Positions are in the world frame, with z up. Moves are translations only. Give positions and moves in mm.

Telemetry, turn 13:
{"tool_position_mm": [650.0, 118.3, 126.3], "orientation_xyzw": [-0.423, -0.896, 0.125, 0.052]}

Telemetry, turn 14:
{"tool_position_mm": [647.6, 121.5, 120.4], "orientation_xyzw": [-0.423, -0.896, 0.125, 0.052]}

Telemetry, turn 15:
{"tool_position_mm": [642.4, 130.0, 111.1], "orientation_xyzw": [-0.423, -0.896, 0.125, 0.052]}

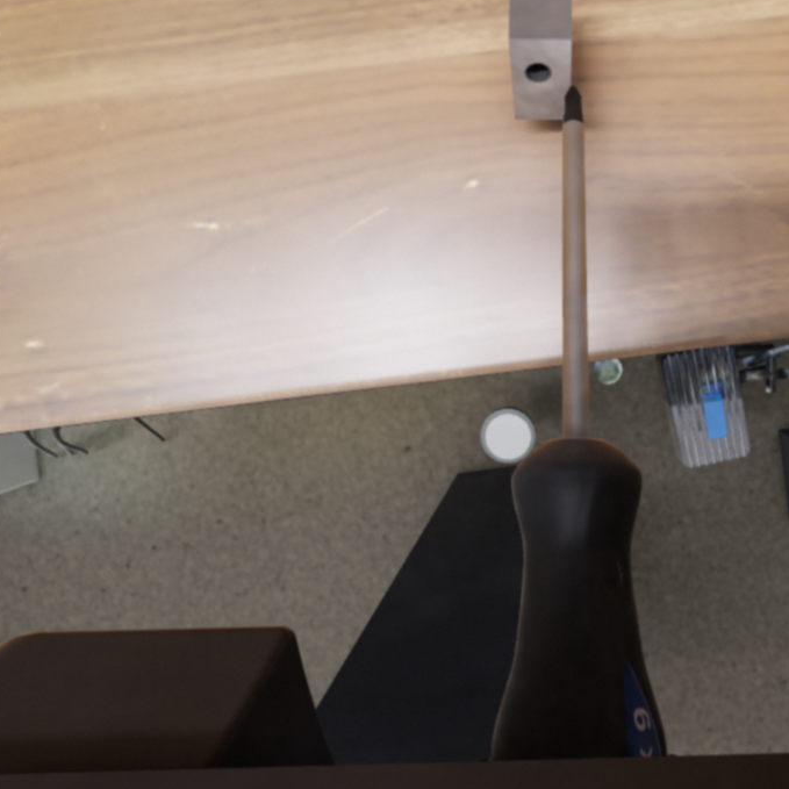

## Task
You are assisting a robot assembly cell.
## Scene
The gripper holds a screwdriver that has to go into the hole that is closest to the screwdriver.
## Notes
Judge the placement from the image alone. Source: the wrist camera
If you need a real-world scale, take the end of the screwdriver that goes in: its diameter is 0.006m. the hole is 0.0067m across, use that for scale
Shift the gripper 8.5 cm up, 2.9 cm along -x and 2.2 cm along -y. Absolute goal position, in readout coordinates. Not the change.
[613.4, 108.0, 196.1]
